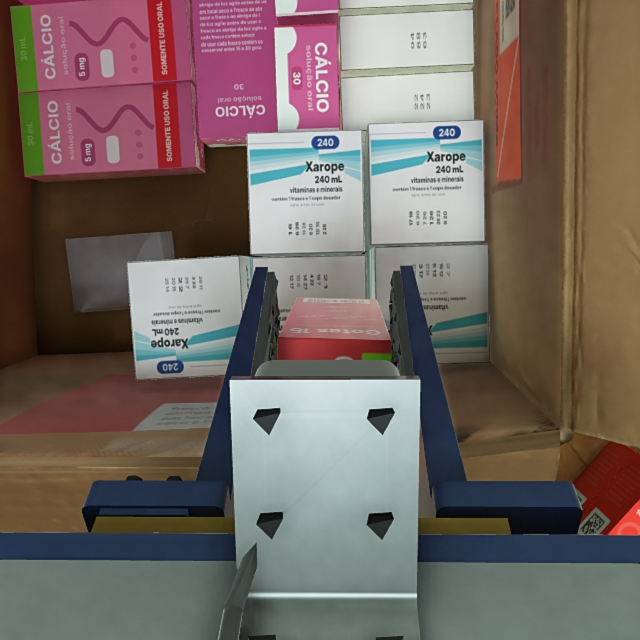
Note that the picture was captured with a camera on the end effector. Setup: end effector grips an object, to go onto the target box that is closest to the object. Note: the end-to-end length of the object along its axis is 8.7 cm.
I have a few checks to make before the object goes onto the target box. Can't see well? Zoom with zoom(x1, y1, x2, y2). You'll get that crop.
zoom(170, 180, 500, 510)
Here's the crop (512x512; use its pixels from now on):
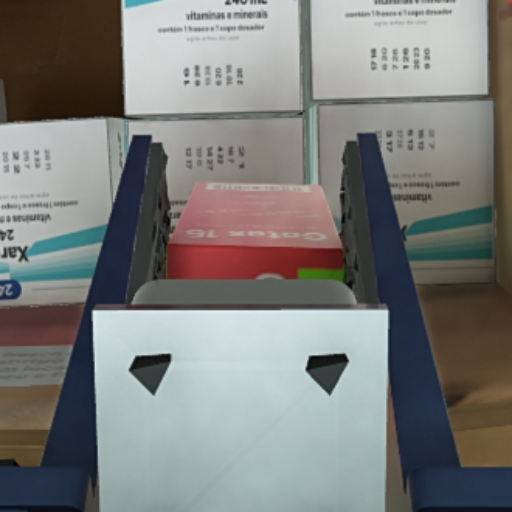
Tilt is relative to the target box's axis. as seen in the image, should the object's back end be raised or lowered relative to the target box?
it should be raised.
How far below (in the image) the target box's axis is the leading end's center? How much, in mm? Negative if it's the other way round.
+6.0
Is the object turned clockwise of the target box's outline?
Yes.
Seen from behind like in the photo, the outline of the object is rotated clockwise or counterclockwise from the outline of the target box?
clockwise
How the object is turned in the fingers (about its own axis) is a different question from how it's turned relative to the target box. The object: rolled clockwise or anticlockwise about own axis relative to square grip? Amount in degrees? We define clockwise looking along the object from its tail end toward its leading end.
2 deg clockwise
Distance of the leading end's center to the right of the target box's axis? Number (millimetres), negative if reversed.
+14.2
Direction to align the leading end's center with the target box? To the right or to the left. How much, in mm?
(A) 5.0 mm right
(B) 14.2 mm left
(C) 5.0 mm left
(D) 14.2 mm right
B
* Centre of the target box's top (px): (217,211)
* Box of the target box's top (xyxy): [125, 115, 308, 305]
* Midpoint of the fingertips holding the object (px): (254,194)
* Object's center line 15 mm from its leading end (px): (256,267)
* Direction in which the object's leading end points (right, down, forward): [0.03, -0.17, 0.99]
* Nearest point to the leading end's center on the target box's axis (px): (203,233)
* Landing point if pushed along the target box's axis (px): (258,228)
